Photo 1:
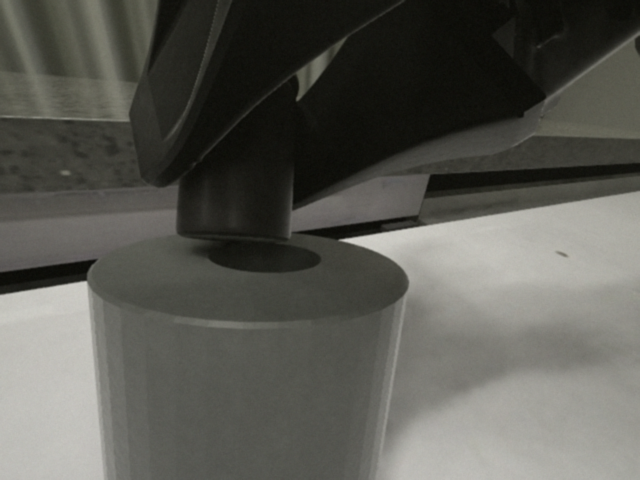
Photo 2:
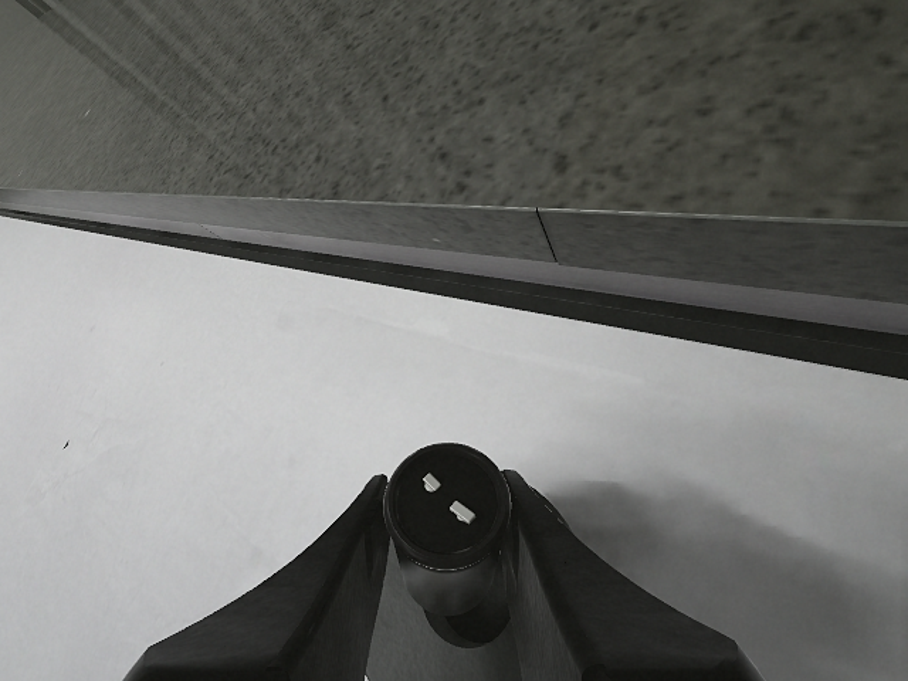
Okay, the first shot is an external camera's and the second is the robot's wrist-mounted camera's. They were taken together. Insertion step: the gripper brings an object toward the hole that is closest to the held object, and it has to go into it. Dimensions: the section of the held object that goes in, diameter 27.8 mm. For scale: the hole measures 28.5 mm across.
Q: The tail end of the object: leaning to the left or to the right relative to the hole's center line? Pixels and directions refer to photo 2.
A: right
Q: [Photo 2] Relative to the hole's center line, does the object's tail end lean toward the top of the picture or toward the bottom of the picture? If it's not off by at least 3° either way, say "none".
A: up
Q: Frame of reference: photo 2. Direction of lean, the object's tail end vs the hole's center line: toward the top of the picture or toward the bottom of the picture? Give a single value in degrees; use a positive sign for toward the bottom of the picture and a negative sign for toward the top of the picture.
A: -11
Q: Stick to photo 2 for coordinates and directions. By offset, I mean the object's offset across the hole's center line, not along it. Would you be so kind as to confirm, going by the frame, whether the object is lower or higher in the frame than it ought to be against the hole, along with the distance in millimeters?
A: Higher, 6.3 mm
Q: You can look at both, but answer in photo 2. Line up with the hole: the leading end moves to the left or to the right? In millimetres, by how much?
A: 5.0 mm right
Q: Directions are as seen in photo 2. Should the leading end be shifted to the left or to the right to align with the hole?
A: right
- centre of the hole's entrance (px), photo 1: [266, 254]
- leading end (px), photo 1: [236, 239]
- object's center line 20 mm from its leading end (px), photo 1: [240, 163]
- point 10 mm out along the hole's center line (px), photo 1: [268, 216]
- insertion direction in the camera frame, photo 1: [-0.09, 0.98, 0.20]
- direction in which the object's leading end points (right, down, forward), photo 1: [-0.04, 1.00, -0.07]
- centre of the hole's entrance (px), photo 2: [467, 587]
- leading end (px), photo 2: [448, 562]
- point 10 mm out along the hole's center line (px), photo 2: [461, 585]
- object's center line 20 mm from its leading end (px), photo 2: [448, 537]
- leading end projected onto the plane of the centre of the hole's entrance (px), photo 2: [450, 563]
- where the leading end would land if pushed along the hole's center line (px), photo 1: [235, 252]
